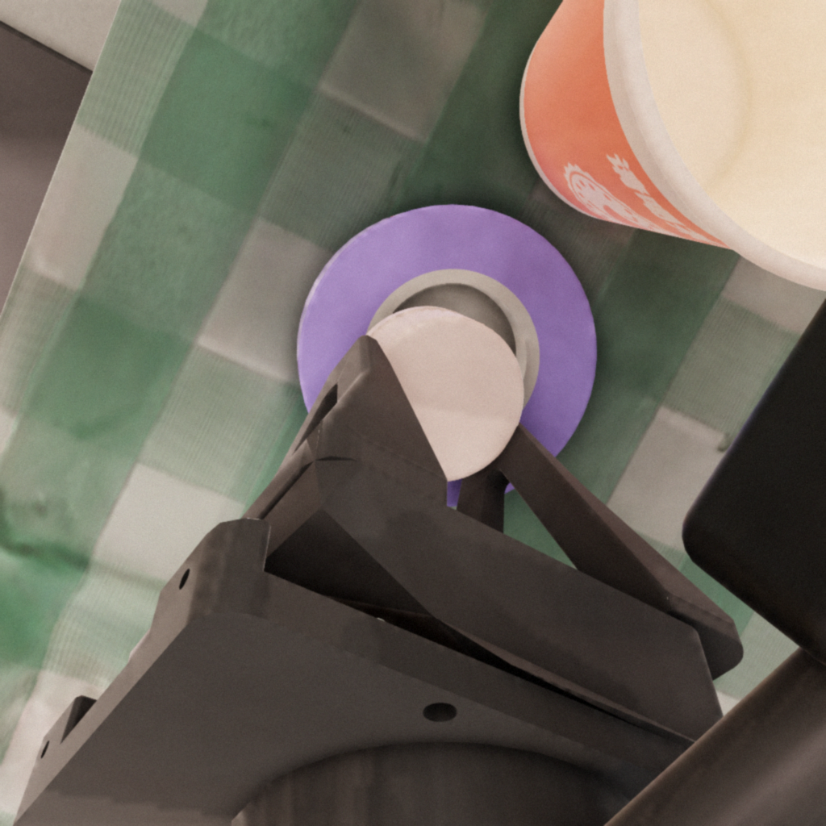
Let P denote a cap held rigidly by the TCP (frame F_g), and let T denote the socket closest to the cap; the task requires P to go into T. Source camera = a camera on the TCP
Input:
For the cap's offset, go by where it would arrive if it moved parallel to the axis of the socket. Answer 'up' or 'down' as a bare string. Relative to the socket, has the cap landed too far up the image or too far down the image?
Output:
down
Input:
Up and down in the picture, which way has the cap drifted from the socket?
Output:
Down
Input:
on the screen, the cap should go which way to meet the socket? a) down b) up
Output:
b
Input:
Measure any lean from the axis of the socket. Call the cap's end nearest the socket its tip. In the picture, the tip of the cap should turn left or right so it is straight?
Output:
right
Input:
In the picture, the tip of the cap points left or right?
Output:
left
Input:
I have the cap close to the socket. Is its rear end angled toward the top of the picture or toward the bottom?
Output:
Bottom
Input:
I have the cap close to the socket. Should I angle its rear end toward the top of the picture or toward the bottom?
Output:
Top
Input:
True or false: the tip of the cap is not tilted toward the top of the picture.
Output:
False
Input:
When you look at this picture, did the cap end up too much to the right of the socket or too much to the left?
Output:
left
